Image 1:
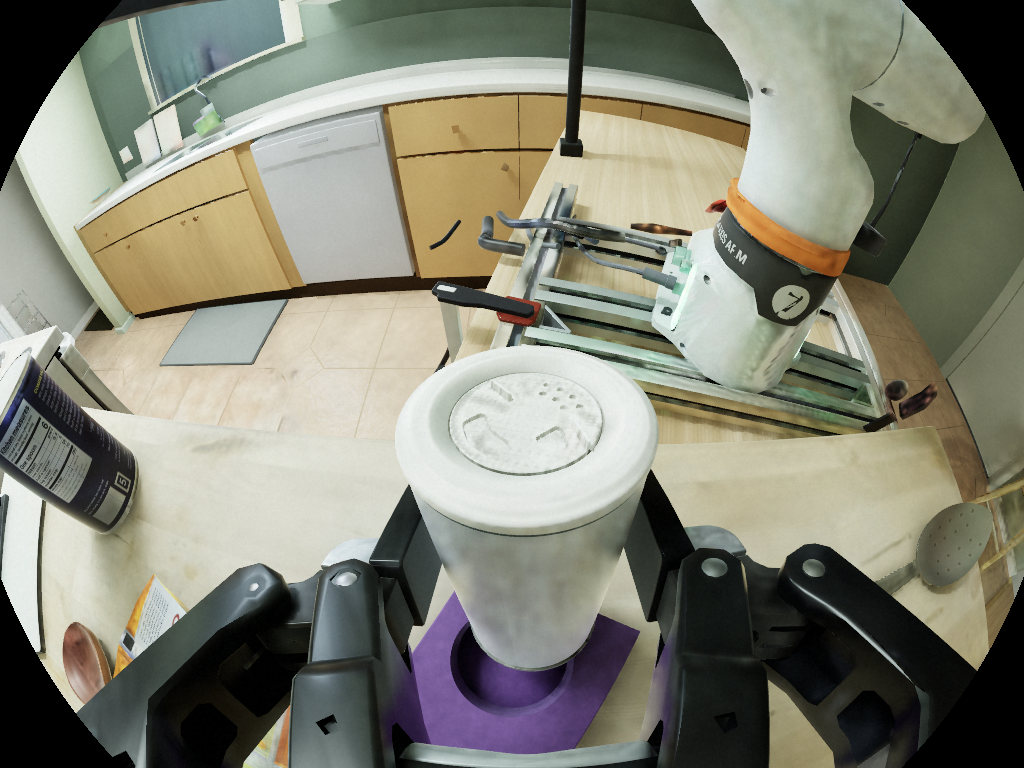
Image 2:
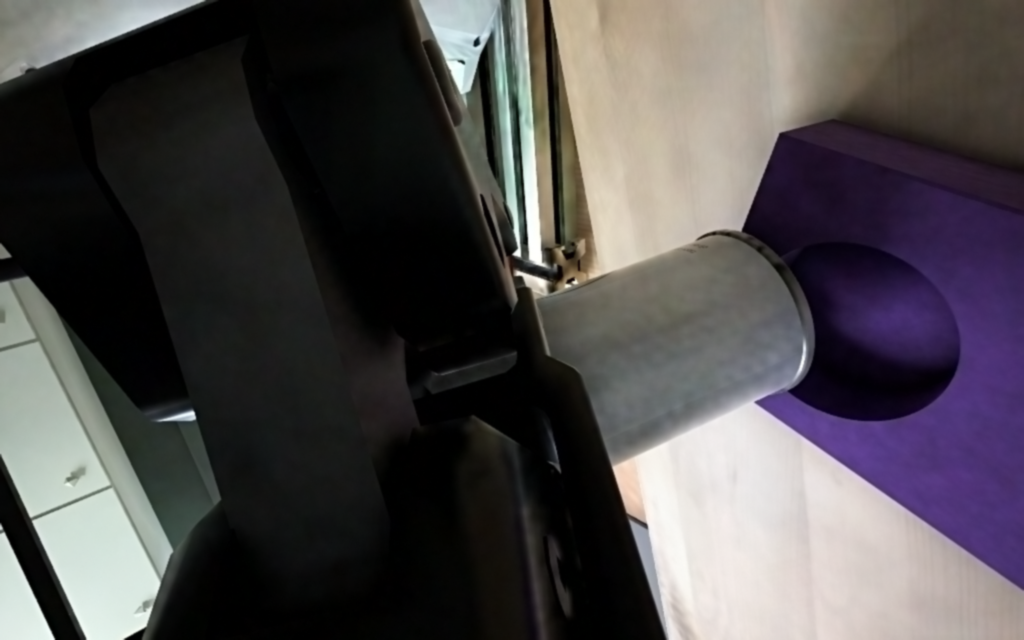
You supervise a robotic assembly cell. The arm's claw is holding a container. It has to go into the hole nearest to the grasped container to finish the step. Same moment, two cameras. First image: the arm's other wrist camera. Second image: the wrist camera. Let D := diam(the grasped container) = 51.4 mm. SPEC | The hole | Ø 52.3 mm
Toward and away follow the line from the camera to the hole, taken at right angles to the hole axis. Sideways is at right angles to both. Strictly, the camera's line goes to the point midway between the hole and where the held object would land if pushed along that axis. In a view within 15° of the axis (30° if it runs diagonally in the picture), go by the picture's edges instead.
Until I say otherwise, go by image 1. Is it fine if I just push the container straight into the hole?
No. Swing the container's tail end 3° right and 17° down in the image, pivoting on its leading end. Shift the container 9 mm left and 22 mm down in the image. Then guide it straight in.

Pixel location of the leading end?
[532, 613]

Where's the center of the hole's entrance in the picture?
[511, 661]

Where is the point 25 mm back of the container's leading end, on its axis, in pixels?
[532, 591]

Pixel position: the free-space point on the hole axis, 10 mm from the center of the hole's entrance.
[511, 663]

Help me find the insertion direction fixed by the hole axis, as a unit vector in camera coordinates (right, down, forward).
[0.01, 0.60, 0.80]

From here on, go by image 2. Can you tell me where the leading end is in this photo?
[740, 311]

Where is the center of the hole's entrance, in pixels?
[837, 334]

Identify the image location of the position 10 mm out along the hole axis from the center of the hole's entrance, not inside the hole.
[819, 347]

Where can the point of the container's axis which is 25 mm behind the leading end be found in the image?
[670, 340]

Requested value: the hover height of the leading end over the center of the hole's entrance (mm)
9

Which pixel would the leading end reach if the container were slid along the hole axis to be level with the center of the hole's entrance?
[757, 302]

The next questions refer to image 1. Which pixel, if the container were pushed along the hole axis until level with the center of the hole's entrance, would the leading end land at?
[531, 614]
